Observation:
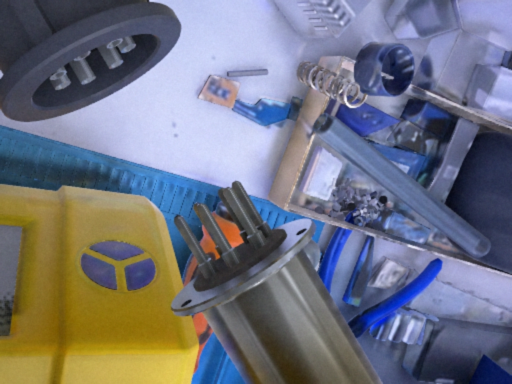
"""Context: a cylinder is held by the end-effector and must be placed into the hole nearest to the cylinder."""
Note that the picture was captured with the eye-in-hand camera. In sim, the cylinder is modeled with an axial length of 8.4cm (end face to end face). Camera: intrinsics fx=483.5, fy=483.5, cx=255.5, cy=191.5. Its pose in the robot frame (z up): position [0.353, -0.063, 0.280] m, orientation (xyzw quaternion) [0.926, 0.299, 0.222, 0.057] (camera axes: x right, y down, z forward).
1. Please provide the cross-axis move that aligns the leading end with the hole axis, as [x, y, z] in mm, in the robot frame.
[-3.8, -3.6, 5.2]
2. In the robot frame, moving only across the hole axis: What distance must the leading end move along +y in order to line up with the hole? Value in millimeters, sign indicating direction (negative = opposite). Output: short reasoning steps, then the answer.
Move right ≈ -4.3 mm, along [0.40, 0.91, 0.09]
Move farther from the camera ≈ -6.0 mm, along [0.34, -0.06, -0.94]
y: -4.3 × 0.91 + -6.0 × -0.06 = -3.6 mm
Answer: -3.6
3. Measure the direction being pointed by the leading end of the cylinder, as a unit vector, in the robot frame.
[-0.86, 0.40, -0.32]
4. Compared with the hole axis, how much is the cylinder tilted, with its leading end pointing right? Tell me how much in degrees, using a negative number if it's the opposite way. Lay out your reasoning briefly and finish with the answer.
Leading end at [204, 199]
30 mm back along its center line: [291, 343]
If it were straight, that would be at [290, 345]
The difference has a component of 2.0 px right
At about 5.65 px/mm, that's 2.0 / 5.65 = 0.4 mm
Its back end leans asin(0.4 / 30) = 1° that way, so its leading end points left
Answer: -1
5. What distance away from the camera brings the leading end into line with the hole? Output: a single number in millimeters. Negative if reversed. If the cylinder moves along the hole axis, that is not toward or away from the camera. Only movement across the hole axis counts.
-6.0
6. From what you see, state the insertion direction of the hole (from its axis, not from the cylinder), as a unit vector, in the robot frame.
[-0.85, 0.41, -0.33]
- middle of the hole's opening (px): [98, 73]
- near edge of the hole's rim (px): [84, 54]
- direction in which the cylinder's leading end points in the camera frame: [-0.51, -0.86, -0.08]
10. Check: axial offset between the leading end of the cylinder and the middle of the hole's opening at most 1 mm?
no
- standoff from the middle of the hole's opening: 25.4 mm
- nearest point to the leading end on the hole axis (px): [182, 213]
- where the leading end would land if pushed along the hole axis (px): [127, 70]
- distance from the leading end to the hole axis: 7.4 mm
